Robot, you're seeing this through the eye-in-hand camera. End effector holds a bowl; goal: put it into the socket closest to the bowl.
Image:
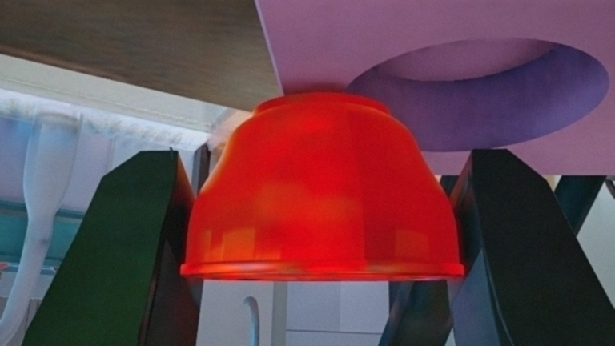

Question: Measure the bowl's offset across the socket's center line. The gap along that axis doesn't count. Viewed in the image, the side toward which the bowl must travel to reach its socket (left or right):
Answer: Right
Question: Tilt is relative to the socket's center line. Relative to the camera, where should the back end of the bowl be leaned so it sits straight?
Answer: Toward the camera
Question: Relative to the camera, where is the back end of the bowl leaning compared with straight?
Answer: Away from the camera
